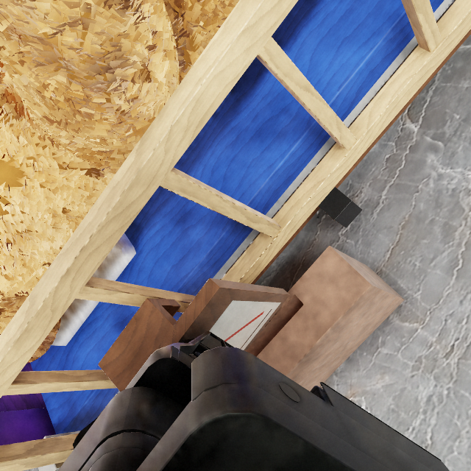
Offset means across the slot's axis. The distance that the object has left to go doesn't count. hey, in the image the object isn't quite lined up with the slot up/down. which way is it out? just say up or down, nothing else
up
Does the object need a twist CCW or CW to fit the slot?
It needs a 5.0° twist CW.
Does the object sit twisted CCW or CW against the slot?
It sits twisted 5.0° CCW.
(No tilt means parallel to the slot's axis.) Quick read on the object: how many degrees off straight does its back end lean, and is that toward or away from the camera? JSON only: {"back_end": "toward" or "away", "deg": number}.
{"back_end": "toward", "deg": 11.6}
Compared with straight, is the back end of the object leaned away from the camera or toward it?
Toward the camera
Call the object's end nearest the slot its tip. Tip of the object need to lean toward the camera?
Yes
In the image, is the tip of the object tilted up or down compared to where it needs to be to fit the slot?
up
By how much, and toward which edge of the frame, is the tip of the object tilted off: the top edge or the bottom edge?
5.4° toward the top edge
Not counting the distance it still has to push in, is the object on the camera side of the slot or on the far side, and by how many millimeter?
On the far side, 1.9 mm.
